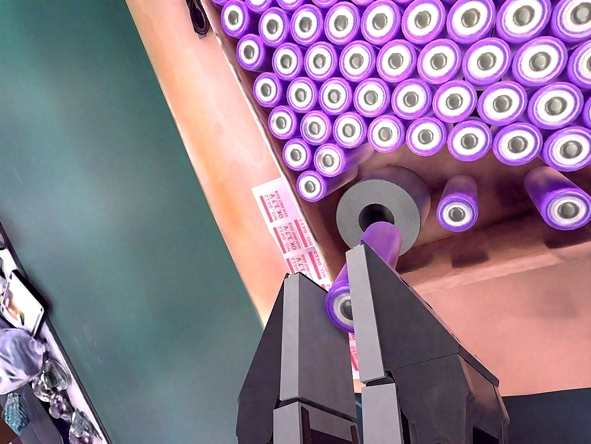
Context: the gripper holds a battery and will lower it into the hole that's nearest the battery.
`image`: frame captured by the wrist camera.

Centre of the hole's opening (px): x=376, y=221
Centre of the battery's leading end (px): x=383, y=238
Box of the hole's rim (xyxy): [358, 203, 394, 238]
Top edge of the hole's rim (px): x=377, y=203
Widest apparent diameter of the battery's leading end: 39 px
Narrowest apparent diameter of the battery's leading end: 35 px
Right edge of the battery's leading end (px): x=402, y=241
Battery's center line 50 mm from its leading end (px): x=361, y=288
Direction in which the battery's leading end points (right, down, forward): [0.37, -0.30, 0.88]
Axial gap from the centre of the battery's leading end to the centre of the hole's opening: 3.32 cm
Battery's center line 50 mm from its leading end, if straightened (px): x=351, y=285
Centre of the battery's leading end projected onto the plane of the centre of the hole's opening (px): x=396, y=219

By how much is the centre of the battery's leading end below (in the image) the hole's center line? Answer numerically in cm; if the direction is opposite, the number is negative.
-0.27

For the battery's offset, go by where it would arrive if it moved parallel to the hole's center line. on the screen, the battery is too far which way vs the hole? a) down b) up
b

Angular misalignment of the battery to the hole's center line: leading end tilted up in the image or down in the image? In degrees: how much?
Up, 0.3°

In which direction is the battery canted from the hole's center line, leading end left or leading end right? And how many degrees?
Left, 4.1°

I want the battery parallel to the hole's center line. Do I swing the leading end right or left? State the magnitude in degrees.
Right, 4.1°
